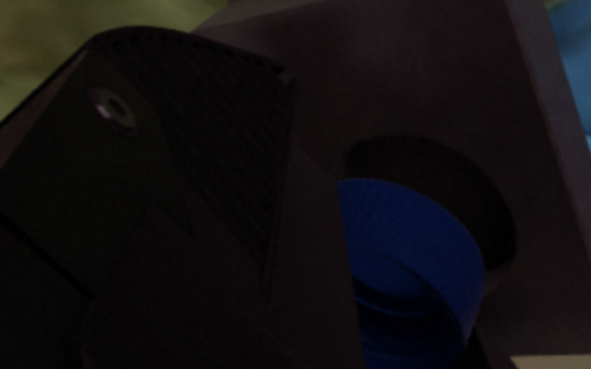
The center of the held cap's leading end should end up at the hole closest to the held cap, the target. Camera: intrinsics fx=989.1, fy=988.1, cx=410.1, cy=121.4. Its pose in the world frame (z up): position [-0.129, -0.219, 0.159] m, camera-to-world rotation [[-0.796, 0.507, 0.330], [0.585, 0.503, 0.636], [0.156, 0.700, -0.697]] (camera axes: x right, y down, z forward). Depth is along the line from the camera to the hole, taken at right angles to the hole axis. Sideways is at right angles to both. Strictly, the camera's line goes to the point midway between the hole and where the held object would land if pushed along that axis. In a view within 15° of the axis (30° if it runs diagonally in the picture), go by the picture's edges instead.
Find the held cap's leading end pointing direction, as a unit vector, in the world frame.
[-0.35, 0.34, -0.87]
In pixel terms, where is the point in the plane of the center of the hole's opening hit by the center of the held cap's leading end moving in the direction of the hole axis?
[417, 212]
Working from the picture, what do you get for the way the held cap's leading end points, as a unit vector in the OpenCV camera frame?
[0.34, -0.61, 0.71]
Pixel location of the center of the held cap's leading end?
[393, 248]
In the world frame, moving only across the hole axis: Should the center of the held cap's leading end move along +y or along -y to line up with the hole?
+y
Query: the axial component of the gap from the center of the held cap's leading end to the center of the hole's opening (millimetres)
10.3 mm
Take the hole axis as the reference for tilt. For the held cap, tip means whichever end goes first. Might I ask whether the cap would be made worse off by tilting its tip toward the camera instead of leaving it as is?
Yes
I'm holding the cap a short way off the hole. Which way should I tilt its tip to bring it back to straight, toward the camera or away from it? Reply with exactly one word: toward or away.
away
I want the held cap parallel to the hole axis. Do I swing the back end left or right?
Left
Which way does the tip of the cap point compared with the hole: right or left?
Left
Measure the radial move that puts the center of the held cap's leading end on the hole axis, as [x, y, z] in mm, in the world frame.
[1.3, 1.6, 0.5]
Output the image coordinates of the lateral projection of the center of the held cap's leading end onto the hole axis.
[393, 259]
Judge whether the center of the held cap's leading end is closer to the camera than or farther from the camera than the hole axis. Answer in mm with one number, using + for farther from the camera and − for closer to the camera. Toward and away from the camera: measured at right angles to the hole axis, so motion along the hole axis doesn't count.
-1.9
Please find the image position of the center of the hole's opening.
[417, 223]
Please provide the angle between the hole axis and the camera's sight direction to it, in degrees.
41°
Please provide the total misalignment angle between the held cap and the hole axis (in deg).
10°
